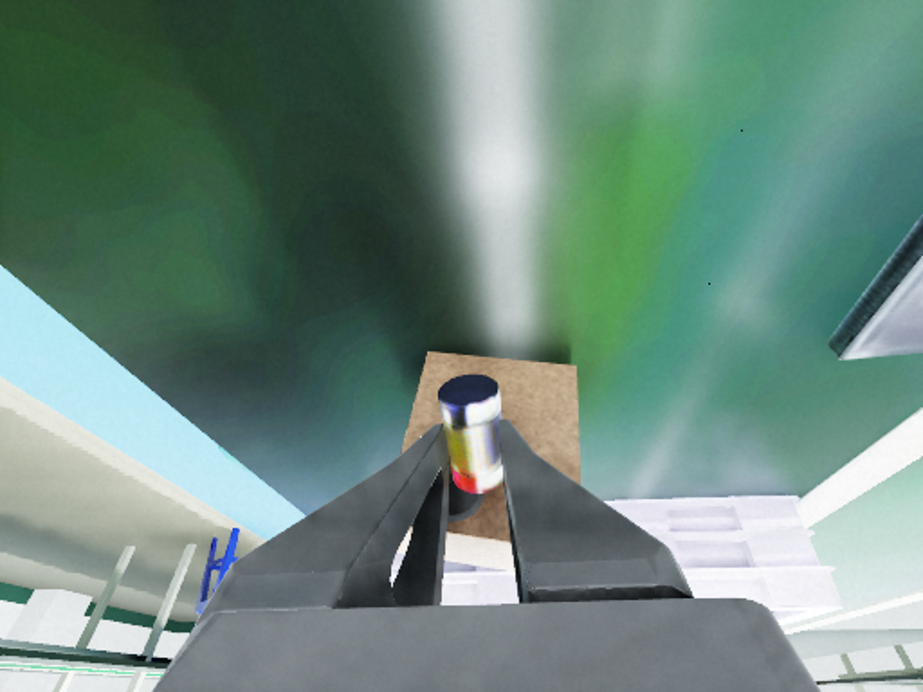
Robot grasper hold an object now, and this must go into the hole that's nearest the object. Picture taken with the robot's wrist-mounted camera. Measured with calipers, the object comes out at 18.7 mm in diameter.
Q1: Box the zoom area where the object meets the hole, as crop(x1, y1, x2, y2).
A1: crop(360, 370, 570, 580)
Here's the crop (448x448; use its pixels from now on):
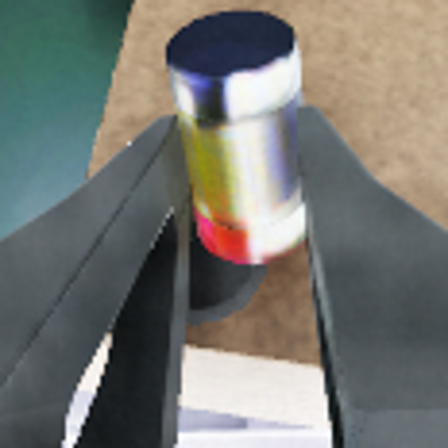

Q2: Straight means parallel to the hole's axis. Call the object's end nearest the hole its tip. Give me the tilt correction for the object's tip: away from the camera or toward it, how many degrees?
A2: Away from the camera, 24°

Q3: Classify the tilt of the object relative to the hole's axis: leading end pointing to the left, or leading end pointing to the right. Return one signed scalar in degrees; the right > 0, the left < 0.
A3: 4

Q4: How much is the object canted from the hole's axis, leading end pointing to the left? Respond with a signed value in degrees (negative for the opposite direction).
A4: -4

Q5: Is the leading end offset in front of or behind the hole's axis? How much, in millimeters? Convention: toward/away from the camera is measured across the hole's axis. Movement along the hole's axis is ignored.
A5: 1 mm behind
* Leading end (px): (256, 221)
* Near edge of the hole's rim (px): (199, 310)
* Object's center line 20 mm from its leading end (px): (241, 119)
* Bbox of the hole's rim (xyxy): [137, 193, 256, 310]
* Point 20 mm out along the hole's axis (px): (189, 196)
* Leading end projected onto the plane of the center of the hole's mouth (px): (256, 241)
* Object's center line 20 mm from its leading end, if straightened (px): (256, 162)
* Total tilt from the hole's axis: 24°
